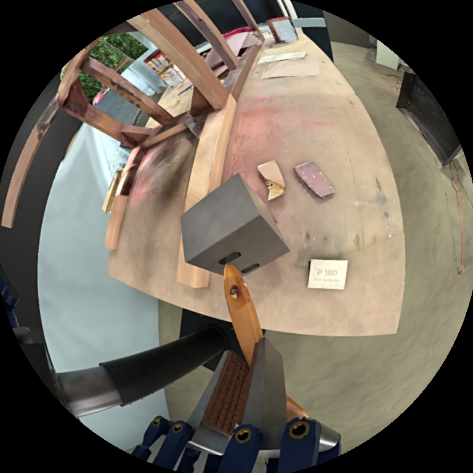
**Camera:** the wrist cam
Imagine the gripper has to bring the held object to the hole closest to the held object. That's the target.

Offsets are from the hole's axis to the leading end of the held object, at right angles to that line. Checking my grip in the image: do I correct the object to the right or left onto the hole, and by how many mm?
Right, 3.0 mm
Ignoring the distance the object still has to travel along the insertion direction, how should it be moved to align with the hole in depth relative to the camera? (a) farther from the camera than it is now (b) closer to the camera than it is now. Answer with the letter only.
a
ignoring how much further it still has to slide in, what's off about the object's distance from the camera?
it's too close
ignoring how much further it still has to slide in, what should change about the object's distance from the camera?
make it farther
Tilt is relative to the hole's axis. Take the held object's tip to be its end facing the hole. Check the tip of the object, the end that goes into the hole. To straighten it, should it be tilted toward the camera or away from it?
Toward the camera
